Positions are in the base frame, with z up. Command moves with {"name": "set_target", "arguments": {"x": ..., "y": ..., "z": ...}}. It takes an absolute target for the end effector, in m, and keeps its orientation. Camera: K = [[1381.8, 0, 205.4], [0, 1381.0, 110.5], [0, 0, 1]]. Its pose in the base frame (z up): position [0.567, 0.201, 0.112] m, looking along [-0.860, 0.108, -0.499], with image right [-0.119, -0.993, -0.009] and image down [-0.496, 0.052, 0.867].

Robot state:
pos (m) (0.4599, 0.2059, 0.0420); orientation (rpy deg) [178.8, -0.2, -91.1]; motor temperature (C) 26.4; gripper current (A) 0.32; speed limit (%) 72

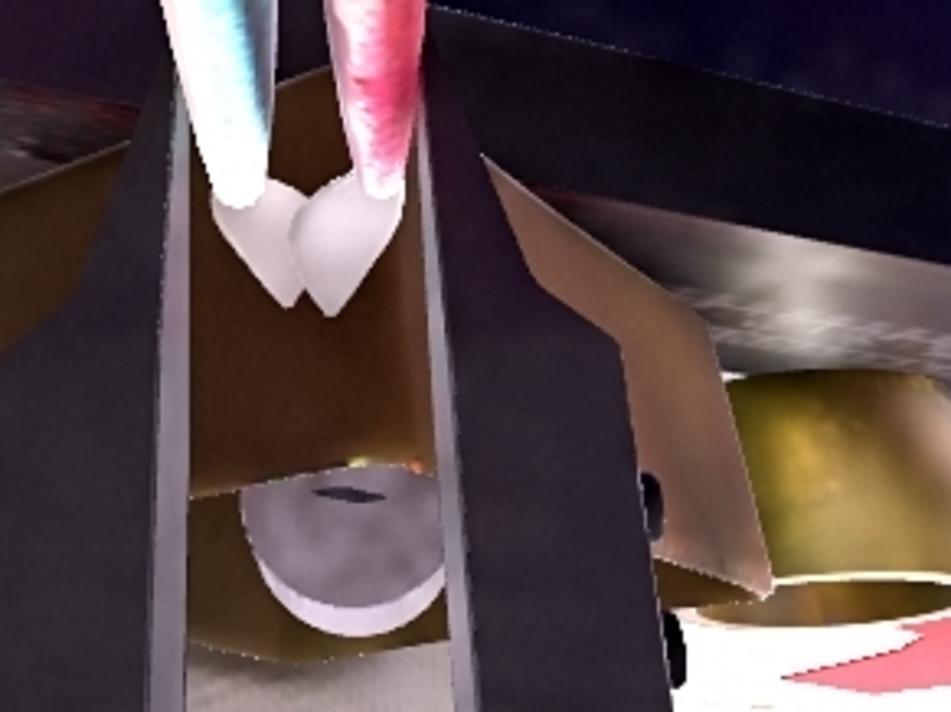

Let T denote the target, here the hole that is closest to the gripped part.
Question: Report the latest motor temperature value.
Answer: 26.4 C

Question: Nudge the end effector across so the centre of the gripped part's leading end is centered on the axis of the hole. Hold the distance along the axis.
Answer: {"name": "set_target", "arguments": {"x": 0.4599, "y": 0.2035, "z": 0.0415}}

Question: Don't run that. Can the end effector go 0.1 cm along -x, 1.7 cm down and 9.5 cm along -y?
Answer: {"name": "set_target", "arguments": {"x": 0.4589, "y": 0.1109, "z": 0.0250}}
